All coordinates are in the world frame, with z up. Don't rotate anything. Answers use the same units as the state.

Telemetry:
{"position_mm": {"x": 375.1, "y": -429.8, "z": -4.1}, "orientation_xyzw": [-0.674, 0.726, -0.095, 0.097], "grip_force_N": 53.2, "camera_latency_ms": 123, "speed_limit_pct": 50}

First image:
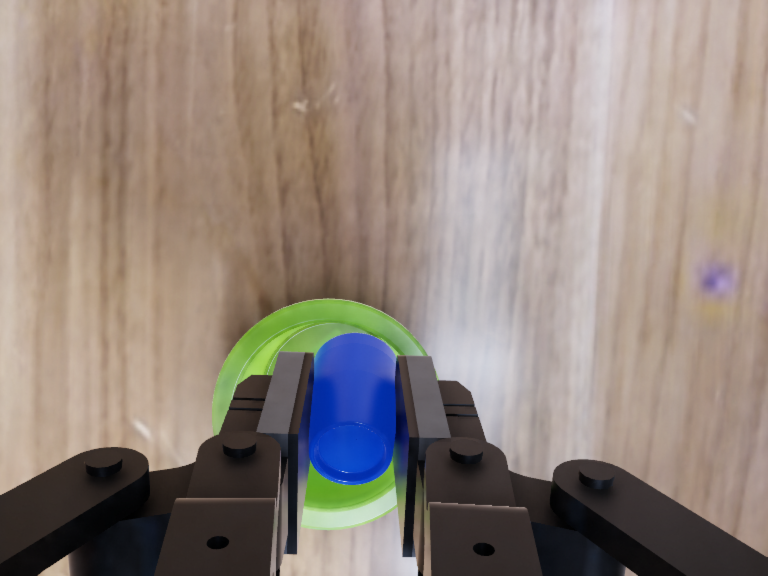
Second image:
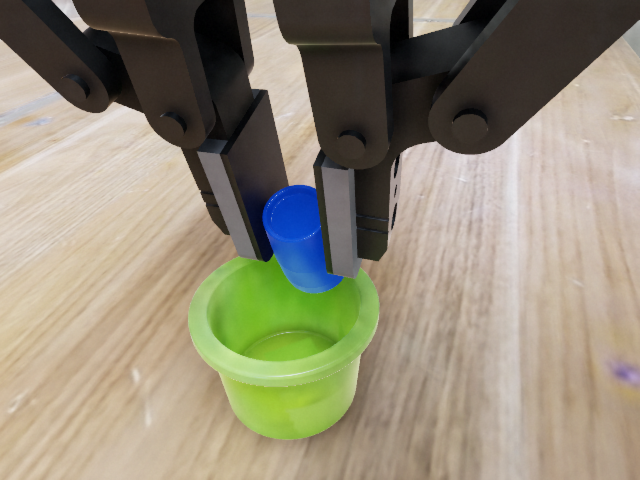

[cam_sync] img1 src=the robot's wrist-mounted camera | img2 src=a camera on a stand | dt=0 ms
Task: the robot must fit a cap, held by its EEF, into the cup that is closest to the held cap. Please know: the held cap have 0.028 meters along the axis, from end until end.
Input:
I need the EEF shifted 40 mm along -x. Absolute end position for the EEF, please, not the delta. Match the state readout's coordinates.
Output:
{"x": 335.1, "y": -429.8, "z": -4.1}
